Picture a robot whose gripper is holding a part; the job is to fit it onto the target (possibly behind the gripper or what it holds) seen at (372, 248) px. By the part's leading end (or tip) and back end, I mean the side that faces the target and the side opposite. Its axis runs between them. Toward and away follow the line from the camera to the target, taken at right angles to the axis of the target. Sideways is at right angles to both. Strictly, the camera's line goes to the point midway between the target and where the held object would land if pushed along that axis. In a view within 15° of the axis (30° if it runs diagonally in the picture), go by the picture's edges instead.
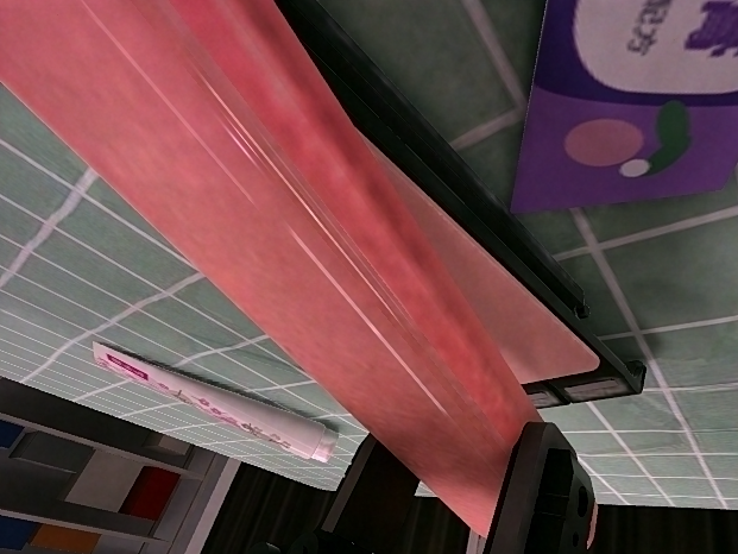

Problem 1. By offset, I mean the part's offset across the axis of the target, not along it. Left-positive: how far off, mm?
-8.7 mm
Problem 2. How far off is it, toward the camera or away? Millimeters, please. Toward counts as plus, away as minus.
+11.0 mm
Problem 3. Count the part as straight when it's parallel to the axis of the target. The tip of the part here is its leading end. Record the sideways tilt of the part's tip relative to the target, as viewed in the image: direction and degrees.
Right, 13.3°
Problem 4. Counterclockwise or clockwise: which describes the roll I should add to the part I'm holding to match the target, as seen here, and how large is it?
Counterclockwise, 10.1°.
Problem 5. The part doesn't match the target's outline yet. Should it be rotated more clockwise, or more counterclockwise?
It should be rotated more counterclockwise.
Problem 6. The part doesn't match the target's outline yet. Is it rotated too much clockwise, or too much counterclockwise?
It's rotated too much clockwise.
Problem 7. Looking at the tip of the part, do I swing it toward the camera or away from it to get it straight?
Toward
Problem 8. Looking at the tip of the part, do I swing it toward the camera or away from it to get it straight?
Toward
